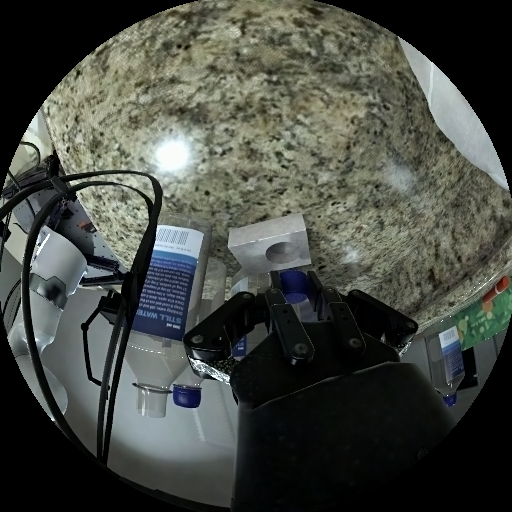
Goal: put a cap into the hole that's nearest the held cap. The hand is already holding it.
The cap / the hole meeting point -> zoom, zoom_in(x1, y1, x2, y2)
zoom_in(250, 230, 350, 330)
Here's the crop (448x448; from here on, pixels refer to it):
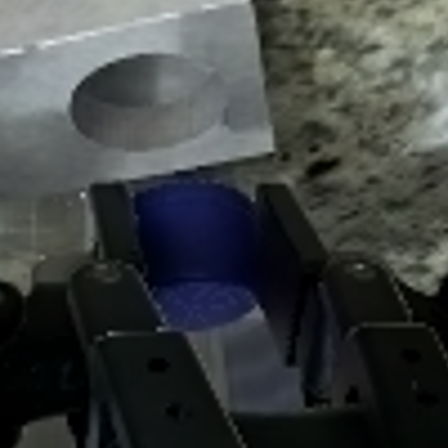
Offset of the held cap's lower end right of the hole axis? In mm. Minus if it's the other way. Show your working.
Leading end at (184, 214), hole at (148, 105)
Gap along the axis ≈ 27.0 mm
Pushed straight in, it lands at (171, 113)
Its miss has a component of 21.5 px right
Scale that way ≈ 4.35 px/mm
Offset = 21.5 / 4.35 = 4.9 mm
So: 4.9
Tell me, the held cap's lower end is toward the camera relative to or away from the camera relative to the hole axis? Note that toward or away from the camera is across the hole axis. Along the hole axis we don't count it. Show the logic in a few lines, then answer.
Leading end at (184, 214), hole at (148, 105)
Gap along the axis ≈ 27.0 mm
Pushed straight in, it lands at (171, 113)
Its miss has a component of 10.0 px away from the camera
Scale that way ≈ 2.6 px/mm
Offset = 10.0 / 2.6 = 3.8 mm
So: Away
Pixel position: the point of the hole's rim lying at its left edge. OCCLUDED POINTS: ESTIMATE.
(69, 115)
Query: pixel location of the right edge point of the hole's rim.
(228, 95)
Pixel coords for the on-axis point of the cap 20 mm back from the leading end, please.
(191, 300)
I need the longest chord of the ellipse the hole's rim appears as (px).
159 px
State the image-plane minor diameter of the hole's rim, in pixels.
96 px
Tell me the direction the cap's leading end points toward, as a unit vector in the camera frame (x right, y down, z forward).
[0.03, -0.80, 0.61]
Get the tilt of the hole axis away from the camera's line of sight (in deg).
53°
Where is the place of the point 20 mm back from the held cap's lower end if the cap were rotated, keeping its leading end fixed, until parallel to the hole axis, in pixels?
(194, 300)
